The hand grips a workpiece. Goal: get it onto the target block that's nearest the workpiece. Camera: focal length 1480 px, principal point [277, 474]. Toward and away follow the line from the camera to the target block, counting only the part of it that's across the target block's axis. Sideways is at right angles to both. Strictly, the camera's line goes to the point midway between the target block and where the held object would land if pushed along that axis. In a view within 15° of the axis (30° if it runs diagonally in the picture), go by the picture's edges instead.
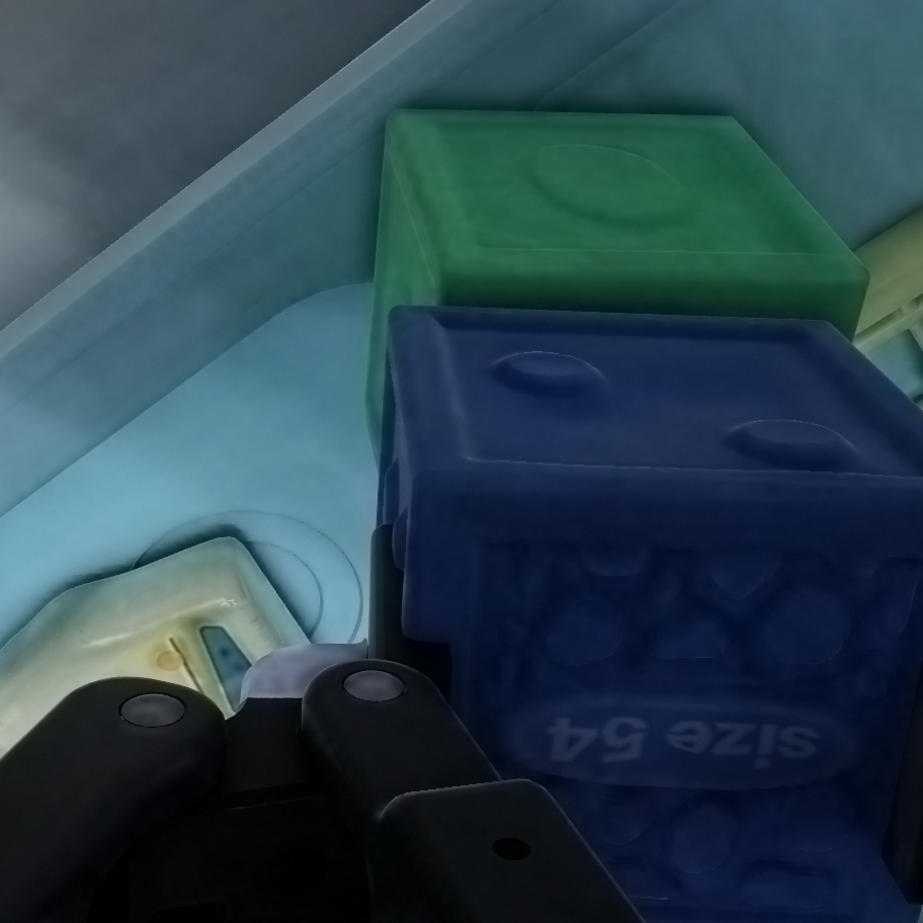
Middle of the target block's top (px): [626, 455]
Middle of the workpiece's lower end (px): [585, 509]
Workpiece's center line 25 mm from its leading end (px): [619, 603]
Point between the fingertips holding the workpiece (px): [617, 603]
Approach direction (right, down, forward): [-0.07, -0.55, 0.83]
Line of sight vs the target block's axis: 37°
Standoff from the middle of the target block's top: 0.0083 m
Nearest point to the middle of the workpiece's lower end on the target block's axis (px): [643, 490]
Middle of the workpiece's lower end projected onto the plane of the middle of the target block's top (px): [570, 473]
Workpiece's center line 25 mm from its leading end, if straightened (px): [638, 633]
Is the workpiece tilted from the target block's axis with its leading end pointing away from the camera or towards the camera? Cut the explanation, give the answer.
Away
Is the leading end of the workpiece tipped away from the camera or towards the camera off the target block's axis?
Away
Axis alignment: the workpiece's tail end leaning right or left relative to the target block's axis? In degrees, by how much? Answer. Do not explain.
1° left
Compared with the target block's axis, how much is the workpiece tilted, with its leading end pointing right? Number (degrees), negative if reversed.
1
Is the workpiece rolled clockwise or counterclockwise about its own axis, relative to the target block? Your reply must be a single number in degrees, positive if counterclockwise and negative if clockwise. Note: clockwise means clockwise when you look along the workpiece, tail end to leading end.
1
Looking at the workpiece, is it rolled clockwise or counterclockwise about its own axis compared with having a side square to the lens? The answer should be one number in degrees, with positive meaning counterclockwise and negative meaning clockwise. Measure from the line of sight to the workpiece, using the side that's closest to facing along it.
-24
